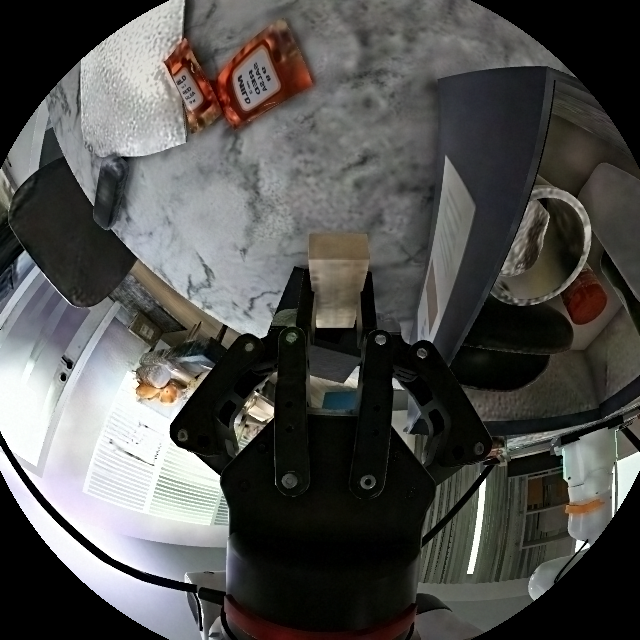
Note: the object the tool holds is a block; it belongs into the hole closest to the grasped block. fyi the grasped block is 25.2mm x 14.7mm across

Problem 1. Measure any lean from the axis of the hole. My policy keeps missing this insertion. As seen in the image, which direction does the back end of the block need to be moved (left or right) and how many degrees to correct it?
Right, 7 degrees

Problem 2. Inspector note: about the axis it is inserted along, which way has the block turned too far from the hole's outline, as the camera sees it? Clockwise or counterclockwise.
counterclockwise

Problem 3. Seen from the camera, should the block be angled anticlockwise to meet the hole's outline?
No

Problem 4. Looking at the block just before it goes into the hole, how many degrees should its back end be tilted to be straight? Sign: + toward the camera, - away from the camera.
-16°

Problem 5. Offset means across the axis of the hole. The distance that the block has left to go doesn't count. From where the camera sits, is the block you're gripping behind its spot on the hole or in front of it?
In front

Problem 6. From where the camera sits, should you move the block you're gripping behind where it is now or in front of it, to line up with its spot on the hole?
Behind

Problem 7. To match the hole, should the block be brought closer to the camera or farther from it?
Farther
